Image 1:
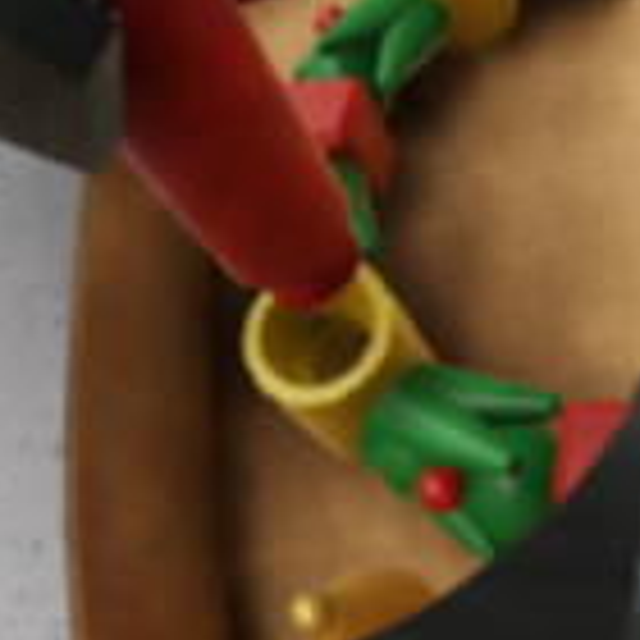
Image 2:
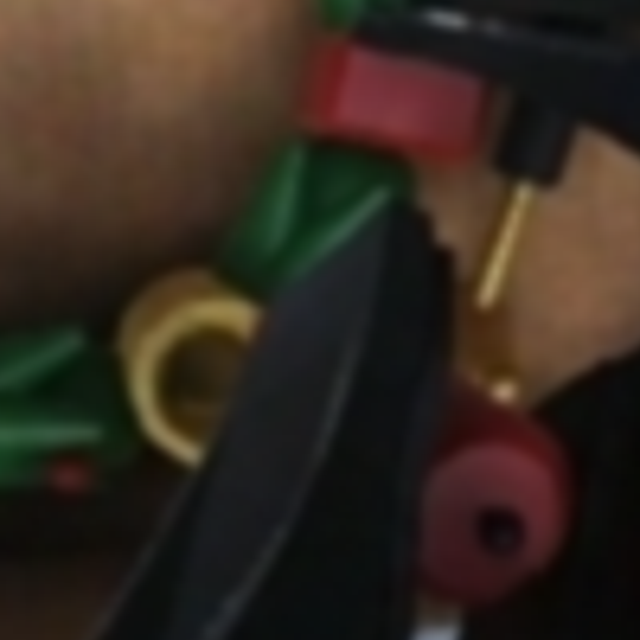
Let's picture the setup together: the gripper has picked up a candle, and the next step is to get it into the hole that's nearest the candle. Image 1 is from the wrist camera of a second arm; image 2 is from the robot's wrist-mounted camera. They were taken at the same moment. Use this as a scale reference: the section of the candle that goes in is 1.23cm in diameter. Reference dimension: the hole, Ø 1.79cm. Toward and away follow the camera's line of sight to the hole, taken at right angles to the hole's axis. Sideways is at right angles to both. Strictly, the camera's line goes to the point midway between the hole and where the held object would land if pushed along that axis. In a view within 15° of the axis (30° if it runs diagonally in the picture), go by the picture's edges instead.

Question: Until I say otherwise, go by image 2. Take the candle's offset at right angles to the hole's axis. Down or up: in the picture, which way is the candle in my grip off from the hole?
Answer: up

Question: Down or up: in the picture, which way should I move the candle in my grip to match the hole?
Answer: down

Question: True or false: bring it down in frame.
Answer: True

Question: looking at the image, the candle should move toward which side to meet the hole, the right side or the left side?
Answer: the left side

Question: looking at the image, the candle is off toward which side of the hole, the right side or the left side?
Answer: the right side

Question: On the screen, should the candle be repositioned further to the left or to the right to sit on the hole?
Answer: It should be repositioned further to the left.
